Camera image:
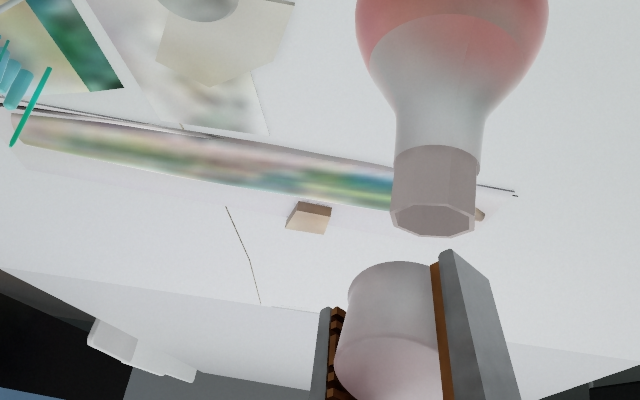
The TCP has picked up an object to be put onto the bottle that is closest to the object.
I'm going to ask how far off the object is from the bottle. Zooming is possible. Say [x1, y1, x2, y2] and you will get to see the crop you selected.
[270, 130, 540, 400]
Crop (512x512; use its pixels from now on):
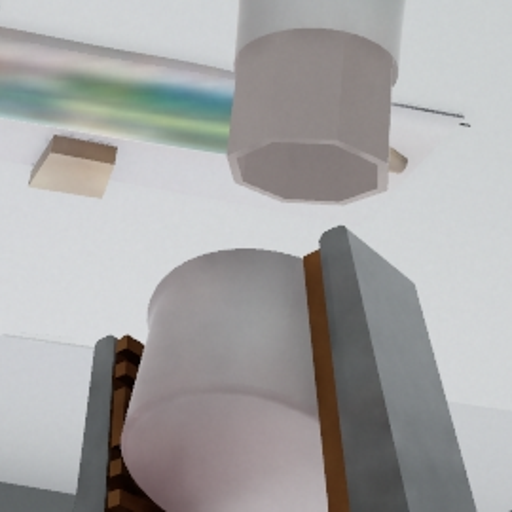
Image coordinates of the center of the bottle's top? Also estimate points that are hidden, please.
[306, 173]
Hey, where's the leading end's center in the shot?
[259, 335]
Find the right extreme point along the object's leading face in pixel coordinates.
[378, 352]
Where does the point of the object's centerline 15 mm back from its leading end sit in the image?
[247, 423]
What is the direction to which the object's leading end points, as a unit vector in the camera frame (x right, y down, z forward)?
[0.24, -0.57, 0.79]
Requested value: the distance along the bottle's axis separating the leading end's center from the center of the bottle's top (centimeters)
2.50
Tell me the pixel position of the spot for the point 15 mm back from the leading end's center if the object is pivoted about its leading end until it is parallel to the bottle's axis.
[248, 447]
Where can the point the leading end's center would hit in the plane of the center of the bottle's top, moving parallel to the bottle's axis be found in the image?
[275, 170]
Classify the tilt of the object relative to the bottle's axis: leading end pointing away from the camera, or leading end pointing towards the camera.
Away
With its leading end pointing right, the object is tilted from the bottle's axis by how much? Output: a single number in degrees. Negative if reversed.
1
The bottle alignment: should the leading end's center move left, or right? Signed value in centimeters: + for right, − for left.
0.45
